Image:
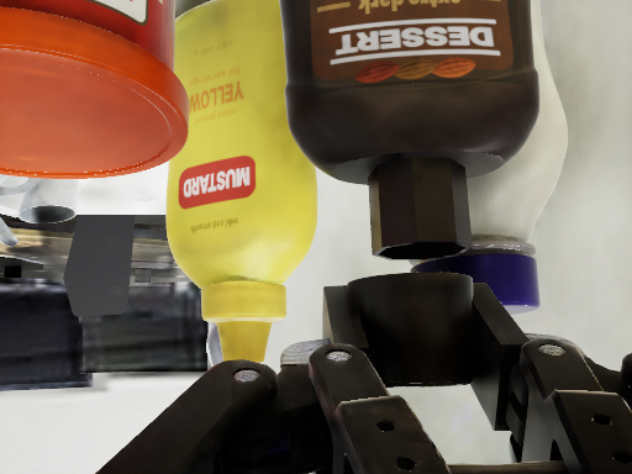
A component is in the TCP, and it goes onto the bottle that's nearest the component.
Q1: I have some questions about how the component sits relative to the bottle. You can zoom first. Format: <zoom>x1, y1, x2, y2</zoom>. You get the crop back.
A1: <zoom>270, 150, 510, 390</zoom>
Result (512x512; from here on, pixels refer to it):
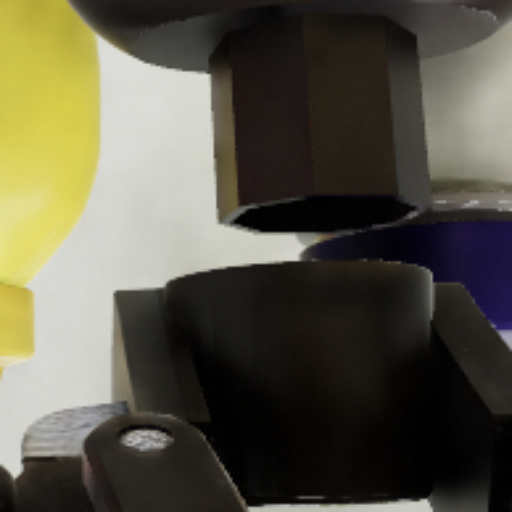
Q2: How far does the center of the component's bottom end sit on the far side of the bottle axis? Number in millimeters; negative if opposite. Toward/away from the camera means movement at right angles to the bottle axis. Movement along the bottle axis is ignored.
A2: -5.2
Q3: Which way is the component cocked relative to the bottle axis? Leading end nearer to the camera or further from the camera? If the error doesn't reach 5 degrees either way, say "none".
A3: none
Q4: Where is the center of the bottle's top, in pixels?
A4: (323, 215)
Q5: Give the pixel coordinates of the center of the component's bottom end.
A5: (296, 279)
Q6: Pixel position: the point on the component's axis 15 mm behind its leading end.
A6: (303, 405)
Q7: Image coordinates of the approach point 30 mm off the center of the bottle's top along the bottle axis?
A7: (341, 460)
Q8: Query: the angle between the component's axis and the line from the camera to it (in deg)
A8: 82
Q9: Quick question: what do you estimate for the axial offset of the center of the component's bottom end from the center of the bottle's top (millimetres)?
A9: 8.6
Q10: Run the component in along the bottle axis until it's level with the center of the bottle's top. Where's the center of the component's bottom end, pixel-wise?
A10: (291, 209)
